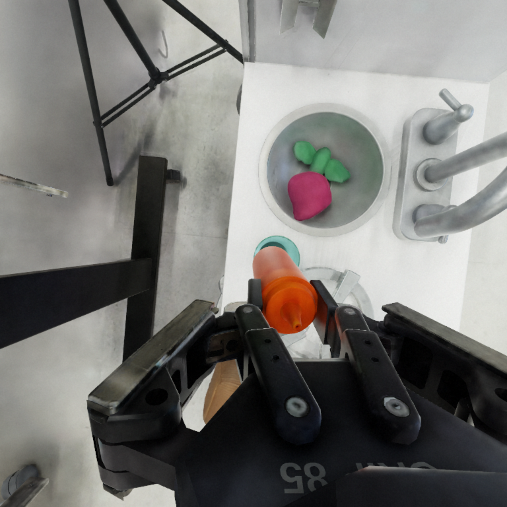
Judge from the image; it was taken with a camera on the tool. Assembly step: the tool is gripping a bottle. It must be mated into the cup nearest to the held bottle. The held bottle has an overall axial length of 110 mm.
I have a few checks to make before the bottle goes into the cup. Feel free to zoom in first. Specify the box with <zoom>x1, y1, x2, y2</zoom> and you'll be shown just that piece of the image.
<zoom>210, 200, 360, 350</zoom>
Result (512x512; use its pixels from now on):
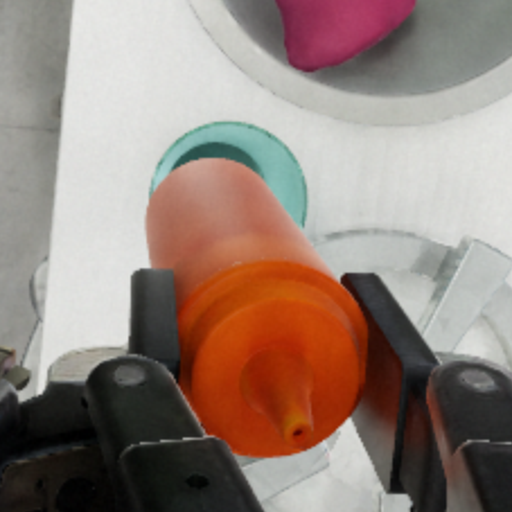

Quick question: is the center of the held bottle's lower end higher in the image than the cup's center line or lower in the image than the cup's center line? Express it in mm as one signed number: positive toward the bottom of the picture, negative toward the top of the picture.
3.4

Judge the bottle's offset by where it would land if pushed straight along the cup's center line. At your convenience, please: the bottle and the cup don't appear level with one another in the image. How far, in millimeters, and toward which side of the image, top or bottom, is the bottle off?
Toward the bottom, 3.4 mm

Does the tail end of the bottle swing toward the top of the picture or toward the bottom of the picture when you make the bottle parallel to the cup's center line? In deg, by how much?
Up, 11.9°

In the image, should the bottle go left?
No

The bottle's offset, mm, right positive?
-7.2 mm

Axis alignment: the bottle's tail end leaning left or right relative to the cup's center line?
Right

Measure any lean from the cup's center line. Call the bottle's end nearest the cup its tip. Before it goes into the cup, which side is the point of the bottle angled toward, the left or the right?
It's angled toward the left.
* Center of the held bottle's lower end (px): (210, 221)
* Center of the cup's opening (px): (228, 200)
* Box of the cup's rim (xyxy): [153, 125, 303, 275]
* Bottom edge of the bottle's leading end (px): (209, 284)
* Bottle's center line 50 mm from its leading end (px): (239, 290)

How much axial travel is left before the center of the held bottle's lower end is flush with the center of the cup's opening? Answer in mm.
Can't tell exactly from nearly end-on: about 15 to 43 mm. A look from the side would help.
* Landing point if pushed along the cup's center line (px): (203, 212)
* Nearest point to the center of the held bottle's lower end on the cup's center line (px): (239, 208)
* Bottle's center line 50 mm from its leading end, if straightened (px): (224, 239)
